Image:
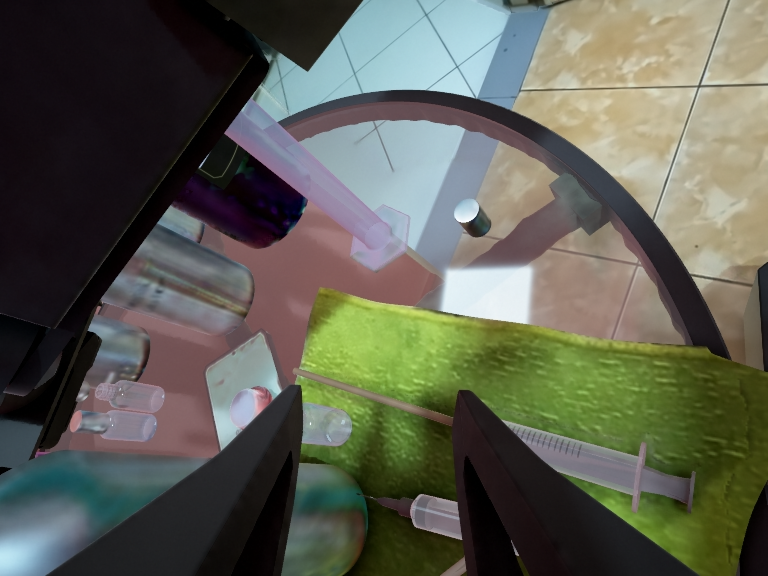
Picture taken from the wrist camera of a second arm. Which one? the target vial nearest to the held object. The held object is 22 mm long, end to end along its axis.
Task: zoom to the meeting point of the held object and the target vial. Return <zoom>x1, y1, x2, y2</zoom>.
<zoom>40, 340, 140, 440</zoom>
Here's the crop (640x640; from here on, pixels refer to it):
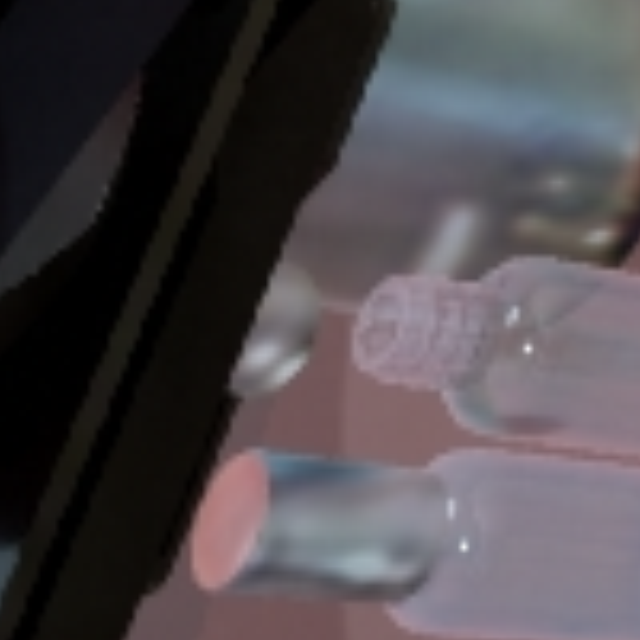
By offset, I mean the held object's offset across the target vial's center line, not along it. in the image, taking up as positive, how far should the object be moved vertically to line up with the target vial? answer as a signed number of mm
+3 mm
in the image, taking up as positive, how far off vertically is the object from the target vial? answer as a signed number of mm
-3 mm
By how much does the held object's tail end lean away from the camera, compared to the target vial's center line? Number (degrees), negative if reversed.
-20
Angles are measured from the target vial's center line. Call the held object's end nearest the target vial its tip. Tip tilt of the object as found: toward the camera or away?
As found, the tip is tilted 20° away from the camera.
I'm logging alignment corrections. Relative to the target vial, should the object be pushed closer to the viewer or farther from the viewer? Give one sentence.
It should be pushed farther from the viewer.
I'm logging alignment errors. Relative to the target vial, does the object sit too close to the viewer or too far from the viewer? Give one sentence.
It sits too close to the viewer.
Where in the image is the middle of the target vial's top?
(380, 324)
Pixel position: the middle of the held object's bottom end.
(259, 329)
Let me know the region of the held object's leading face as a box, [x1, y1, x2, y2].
[199, 260, 320, 399]
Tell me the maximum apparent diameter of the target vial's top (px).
104
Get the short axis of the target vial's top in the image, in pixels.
49
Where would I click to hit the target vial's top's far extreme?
(356, 320)
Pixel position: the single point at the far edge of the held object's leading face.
(204, 320)
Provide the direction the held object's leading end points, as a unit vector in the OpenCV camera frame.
[0.20, 0.33, 0.92]
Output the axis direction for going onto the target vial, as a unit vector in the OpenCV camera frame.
[0.52, 0.33, 0.78]
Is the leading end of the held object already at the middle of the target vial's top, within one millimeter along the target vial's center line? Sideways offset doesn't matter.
no
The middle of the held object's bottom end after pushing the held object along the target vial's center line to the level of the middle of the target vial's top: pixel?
(399, 351)
